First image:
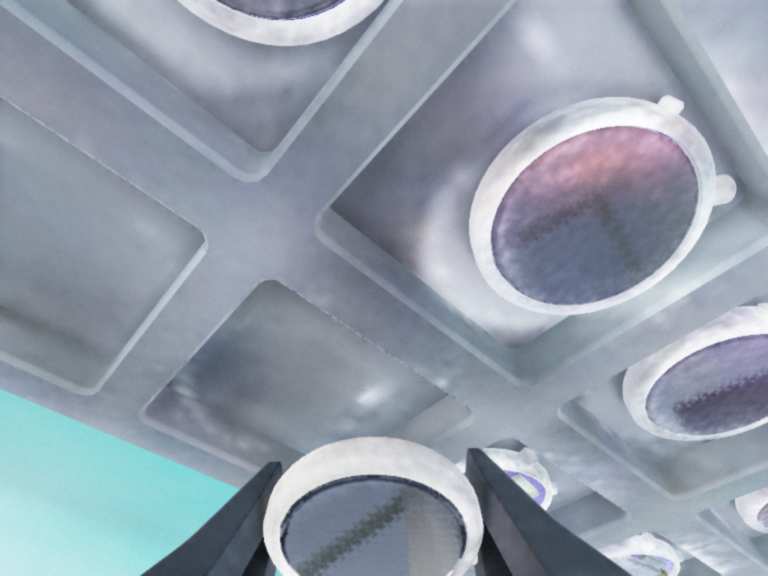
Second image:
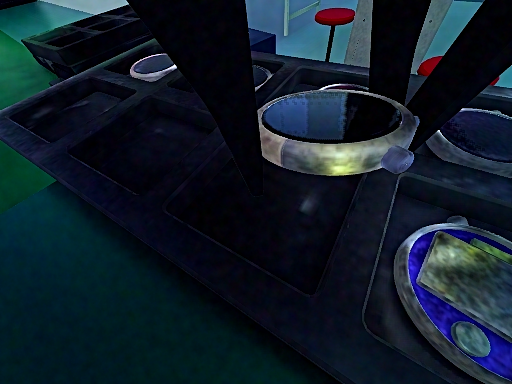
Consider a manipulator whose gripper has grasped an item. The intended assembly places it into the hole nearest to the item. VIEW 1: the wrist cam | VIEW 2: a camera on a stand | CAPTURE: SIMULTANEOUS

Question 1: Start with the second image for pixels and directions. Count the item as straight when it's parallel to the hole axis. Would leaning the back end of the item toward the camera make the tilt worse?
No
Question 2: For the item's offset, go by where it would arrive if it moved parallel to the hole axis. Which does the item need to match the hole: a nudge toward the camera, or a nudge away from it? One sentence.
It needs a nudge toward the camera.
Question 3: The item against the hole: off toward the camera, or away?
away
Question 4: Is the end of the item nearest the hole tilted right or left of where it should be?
right
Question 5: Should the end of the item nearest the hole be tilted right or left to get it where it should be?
left
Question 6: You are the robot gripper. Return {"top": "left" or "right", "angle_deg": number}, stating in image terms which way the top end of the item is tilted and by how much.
{"top": "left", "angle_deg": 3}
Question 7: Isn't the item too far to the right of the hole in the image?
Yes
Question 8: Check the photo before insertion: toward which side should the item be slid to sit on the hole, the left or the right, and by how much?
The left, 17.7 mm
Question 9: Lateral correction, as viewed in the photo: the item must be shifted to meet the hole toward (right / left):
Left
